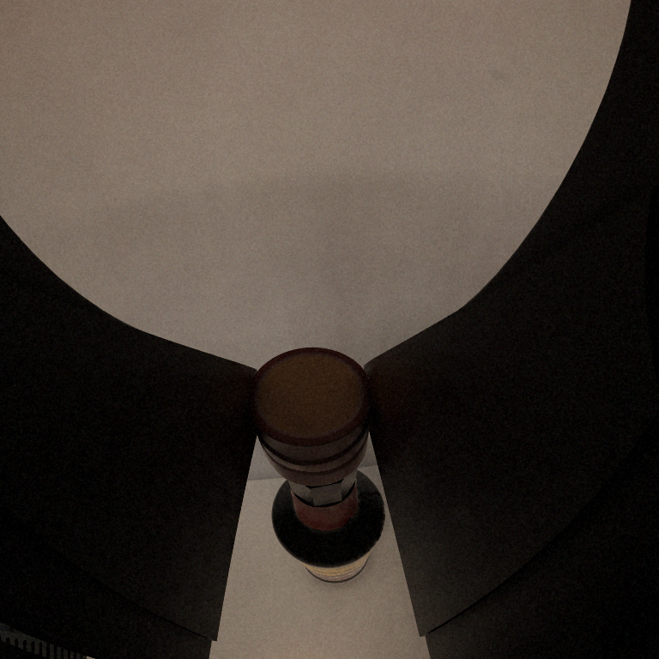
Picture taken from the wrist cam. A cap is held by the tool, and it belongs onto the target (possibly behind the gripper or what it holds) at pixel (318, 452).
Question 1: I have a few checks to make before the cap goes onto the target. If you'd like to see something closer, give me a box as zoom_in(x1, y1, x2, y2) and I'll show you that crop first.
zoom_in(220, 340, 420, 540)
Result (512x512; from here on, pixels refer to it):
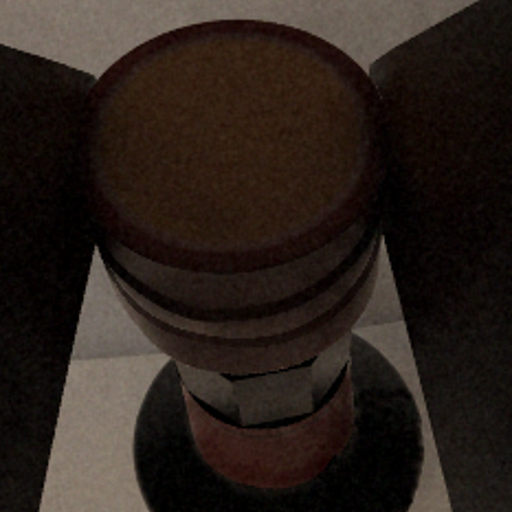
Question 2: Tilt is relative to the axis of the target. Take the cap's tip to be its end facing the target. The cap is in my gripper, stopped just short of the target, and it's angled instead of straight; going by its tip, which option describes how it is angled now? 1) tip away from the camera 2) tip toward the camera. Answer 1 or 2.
2
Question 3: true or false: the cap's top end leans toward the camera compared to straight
false
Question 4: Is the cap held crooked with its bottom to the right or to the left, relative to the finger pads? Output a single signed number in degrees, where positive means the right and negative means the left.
+1
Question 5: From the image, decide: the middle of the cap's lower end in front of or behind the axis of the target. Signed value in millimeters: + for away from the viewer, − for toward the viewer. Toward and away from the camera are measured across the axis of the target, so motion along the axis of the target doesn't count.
-2.6
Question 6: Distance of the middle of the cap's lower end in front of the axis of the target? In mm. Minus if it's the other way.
+2.6
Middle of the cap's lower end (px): (245, 257)
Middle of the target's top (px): (252, 289)
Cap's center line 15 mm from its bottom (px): (235, 185)
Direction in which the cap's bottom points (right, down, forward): [0.04, 0.76, 0.65]
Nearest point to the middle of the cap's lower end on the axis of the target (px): (244, 238)
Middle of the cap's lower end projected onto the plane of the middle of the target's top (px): (253, 306)
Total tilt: 3°
